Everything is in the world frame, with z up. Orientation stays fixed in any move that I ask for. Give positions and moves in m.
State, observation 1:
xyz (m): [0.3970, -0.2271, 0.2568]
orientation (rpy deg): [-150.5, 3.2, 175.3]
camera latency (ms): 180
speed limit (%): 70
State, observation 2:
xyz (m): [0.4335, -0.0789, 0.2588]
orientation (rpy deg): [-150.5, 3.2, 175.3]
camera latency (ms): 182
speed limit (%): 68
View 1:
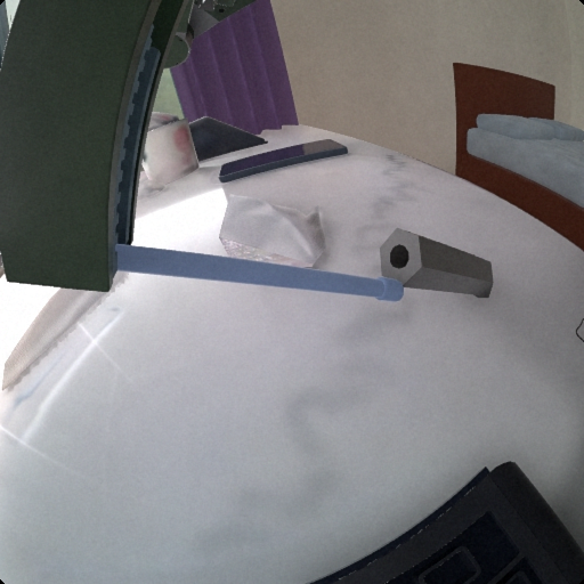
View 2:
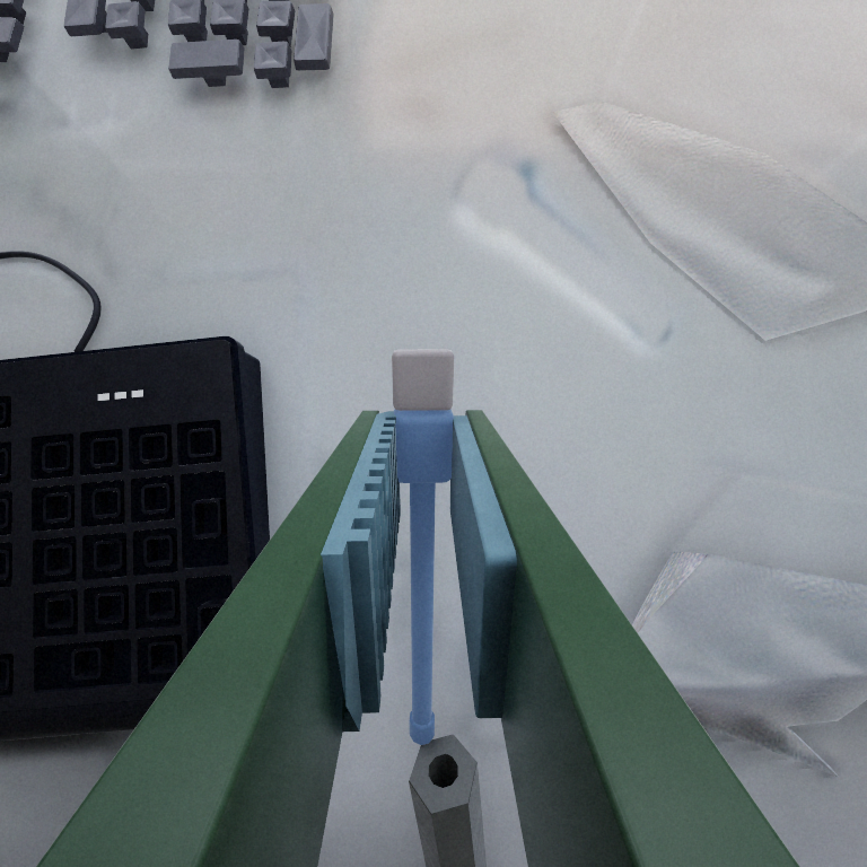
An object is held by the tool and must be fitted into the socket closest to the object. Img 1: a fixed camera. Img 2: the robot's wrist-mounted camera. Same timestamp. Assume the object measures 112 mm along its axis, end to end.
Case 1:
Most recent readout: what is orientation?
[-150.5, 3.2, 175.3]

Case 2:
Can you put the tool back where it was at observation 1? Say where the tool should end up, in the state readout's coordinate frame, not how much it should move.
[0.3970, -0.2271, 0.2568]

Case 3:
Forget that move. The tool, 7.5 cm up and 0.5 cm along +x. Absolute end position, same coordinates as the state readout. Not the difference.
[0.4385, -0.0789, 0.3338]
